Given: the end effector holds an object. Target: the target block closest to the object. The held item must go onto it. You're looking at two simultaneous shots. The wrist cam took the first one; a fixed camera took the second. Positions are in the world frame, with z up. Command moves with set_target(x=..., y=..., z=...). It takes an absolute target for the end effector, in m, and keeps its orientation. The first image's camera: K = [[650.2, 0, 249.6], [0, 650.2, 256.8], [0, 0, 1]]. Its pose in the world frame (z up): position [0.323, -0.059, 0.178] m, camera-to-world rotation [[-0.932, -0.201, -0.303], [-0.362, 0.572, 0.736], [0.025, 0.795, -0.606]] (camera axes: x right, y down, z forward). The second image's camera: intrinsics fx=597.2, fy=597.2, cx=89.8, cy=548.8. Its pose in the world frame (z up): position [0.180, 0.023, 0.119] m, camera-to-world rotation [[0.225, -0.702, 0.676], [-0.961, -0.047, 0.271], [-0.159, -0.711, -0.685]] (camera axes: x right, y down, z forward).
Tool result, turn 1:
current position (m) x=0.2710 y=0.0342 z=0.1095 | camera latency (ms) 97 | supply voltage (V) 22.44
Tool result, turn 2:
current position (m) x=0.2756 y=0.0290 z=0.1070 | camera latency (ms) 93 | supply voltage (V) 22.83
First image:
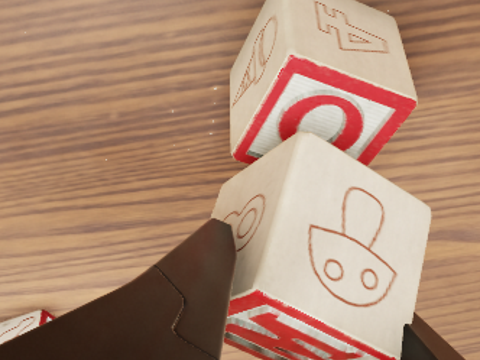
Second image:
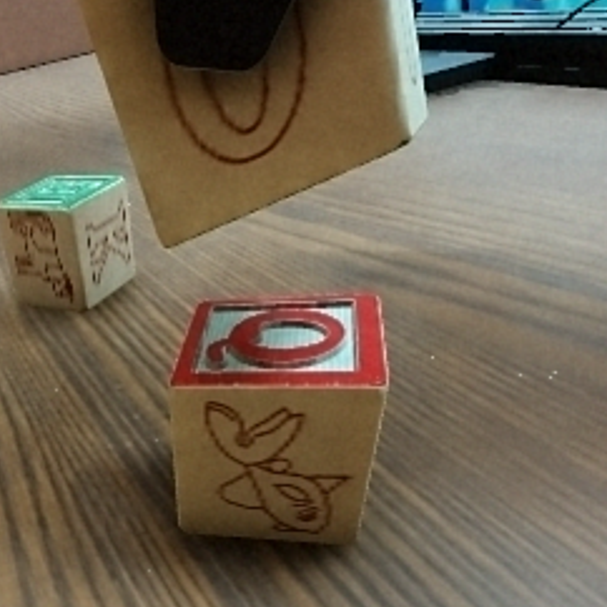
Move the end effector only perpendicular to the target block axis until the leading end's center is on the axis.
set_target(x=0.2732, y=0.0301, z=0.1070)
